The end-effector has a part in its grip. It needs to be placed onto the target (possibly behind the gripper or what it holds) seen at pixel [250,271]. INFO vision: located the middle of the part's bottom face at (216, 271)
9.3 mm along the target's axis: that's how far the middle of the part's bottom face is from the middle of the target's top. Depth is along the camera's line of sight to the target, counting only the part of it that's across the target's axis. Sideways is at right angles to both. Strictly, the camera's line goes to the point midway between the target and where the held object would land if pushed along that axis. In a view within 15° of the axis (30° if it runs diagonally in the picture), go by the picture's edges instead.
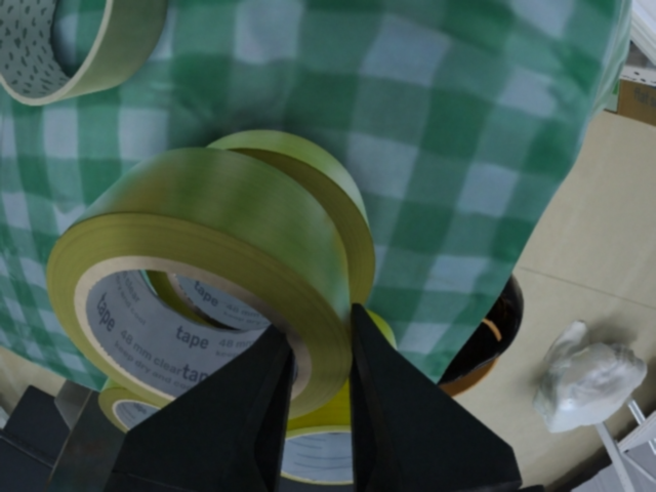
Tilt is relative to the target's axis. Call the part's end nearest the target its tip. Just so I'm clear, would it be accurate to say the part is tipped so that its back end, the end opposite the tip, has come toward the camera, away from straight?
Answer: No

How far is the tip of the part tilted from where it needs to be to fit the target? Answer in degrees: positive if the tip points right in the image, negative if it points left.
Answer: -2.5°

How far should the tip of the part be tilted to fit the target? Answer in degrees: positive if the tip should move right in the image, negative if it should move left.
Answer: +2.5°

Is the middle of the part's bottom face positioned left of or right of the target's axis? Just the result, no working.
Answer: Left

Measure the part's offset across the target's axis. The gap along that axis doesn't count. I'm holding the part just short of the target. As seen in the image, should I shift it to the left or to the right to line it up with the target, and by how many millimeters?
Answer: To the right, 14.0 mm
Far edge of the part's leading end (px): (193, 338)
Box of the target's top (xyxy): [139, 148, 375, 354]
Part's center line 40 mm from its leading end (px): (187, 348)
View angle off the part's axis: 45.0°
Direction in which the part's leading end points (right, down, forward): [0.01, -0.60, 0.80]
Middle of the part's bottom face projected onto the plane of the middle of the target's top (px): (221, 259)
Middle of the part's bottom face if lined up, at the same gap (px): (246, 284)
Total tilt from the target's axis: 6.4°
